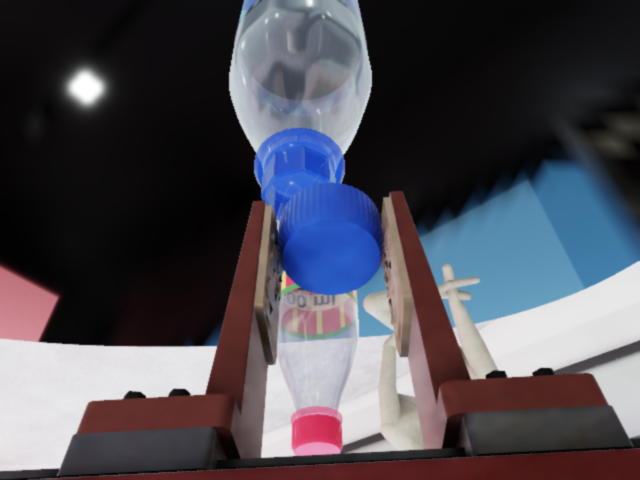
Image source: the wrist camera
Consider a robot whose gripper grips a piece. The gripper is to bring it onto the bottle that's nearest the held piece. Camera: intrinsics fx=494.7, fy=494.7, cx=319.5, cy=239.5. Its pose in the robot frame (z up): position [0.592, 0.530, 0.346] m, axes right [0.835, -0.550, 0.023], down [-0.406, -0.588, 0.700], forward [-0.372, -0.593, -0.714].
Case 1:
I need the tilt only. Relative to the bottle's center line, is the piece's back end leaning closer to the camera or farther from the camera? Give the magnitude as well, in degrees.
7 deg closer

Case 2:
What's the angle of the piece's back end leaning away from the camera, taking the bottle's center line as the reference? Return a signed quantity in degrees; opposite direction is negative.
-7

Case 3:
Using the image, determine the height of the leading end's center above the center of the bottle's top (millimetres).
15.5

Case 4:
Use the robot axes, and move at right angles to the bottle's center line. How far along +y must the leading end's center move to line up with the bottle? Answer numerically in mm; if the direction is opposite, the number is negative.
3.3

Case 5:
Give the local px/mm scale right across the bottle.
3.1

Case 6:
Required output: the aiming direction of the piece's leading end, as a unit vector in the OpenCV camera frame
[-0.01, -0.61, 0.79]

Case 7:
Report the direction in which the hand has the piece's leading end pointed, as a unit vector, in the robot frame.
[-0.05, -0.11, -0.99]

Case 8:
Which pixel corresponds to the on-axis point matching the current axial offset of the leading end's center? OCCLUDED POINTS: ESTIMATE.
(298, 231)

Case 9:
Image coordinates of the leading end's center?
(330, 225)

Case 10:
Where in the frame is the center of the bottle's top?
(299, 198)

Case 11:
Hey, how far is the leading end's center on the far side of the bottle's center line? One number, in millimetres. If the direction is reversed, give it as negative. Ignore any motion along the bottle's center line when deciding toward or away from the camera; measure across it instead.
-2.1

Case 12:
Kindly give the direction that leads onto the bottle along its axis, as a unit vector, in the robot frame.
[0.00, 0.00, -1.00]

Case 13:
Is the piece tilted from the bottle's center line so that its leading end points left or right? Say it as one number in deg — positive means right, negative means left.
1

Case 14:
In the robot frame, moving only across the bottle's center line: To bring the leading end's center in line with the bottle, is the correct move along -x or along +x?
-x

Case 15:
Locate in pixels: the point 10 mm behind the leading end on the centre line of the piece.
(330, 246)

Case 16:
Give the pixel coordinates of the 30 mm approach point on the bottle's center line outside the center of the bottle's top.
(298, 266)

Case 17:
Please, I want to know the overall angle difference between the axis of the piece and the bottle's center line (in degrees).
7
